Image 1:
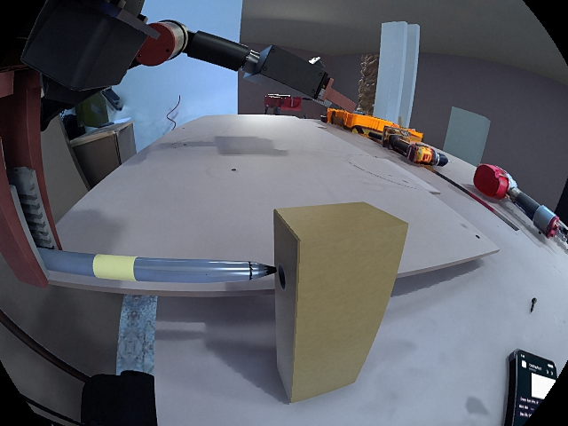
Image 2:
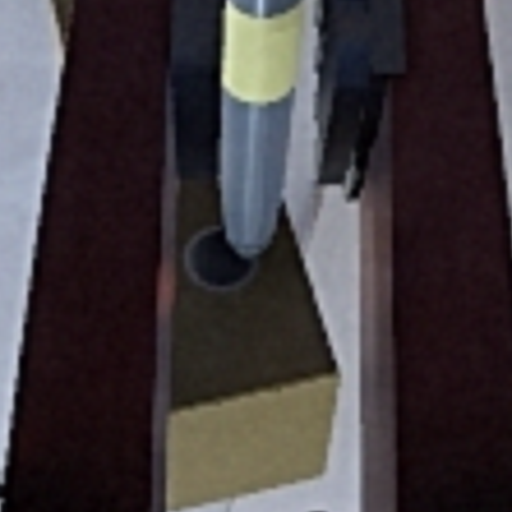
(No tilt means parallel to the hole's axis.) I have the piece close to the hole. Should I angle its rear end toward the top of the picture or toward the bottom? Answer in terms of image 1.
Bottom
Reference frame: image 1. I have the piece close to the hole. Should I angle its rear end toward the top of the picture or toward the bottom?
Bottom
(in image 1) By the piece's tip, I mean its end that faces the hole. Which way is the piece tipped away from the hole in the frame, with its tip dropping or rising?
dropping
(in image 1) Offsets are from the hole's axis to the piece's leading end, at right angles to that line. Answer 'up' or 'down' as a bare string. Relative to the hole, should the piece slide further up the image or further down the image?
down
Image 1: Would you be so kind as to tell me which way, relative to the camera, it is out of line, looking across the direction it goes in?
Away from the camera
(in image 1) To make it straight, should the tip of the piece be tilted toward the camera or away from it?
The tip should be tilted 5° toward the camera.
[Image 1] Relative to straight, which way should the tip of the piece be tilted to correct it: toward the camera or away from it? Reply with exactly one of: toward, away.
toward
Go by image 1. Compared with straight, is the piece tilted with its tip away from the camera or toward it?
It's tilted with its tip away from the camera.
